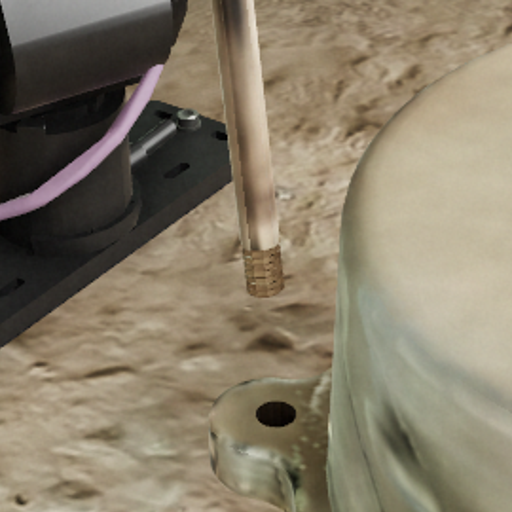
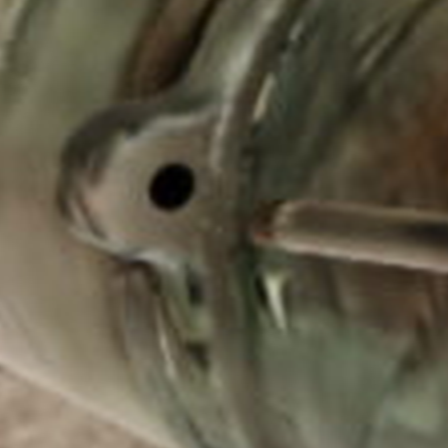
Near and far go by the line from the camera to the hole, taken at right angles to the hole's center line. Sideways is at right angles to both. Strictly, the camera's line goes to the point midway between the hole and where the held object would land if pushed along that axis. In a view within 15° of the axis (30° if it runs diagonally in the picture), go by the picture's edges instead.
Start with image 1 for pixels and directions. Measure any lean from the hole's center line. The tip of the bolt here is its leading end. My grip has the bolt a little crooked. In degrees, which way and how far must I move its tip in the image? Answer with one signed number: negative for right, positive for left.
6°
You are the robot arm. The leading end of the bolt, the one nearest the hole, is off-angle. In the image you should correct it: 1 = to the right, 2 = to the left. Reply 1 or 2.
2
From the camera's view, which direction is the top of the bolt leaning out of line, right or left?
Left
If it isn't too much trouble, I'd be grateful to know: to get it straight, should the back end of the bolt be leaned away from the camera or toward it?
Toward
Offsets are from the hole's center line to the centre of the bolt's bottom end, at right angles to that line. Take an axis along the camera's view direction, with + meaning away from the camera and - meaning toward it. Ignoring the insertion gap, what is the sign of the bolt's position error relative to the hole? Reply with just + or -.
+
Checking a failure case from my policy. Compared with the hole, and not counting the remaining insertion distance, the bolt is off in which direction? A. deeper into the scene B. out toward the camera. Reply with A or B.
A
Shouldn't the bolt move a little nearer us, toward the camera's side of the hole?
Yes
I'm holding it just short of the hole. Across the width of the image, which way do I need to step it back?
To the right.
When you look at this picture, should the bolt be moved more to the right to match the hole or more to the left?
right
